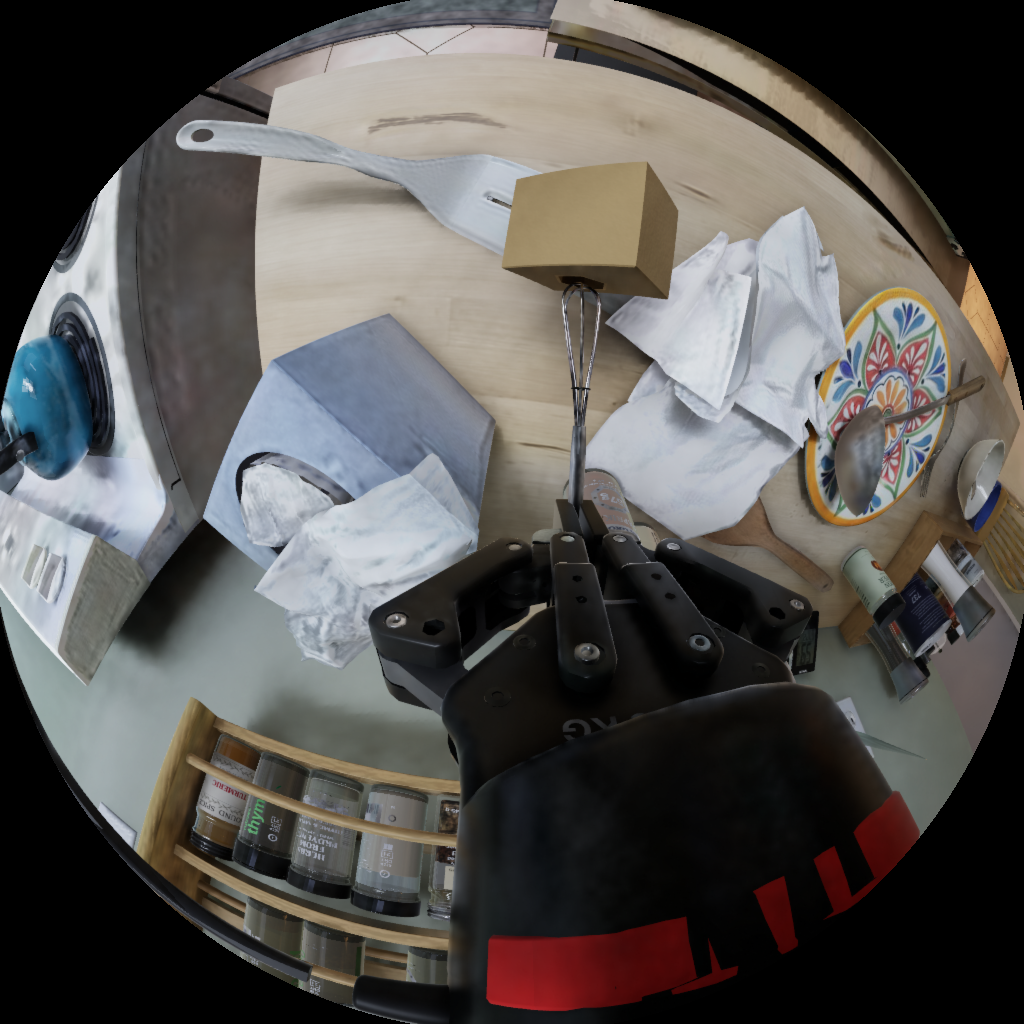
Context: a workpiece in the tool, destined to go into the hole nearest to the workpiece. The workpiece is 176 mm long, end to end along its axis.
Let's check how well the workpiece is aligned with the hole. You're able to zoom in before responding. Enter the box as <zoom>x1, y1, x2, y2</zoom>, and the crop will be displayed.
<zoom>490, 230, 660, 400</zoom>
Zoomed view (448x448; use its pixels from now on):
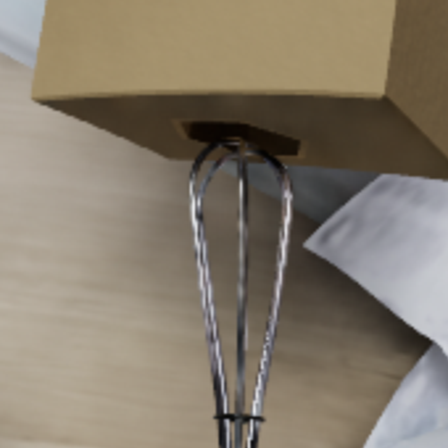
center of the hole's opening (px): [241, 139]
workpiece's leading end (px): [241, 138]
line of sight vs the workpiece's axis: 69 deg
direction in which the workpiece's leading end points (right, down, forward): [0.02, -0.96, -0.27]
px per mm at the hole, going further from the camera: 1.4

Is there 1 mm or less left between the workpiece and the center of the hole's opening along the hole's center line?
yes
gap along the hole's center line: 0.6 mm
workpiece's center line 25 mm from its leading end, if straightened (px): [219, 278]
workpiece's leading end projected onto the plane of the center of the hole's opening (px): [242, 135]

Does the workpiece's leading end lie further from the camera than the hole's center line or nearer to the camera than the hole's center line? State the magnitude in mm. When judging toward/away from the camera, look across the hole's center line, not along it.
2.8 mm nearer

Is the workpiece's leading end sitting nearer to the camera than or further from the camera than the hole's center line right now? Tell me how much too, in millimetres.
2.8 mm nearer

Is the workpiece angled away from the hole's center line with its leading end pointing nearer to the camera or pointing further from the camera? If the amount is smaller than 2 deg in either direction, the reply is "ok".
further

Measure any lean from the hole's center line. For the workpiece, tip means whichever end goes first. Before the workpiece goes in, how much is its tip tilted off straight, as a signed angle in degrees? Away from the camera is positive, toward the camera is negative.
+7°

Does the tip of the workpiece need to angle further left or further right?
Further right
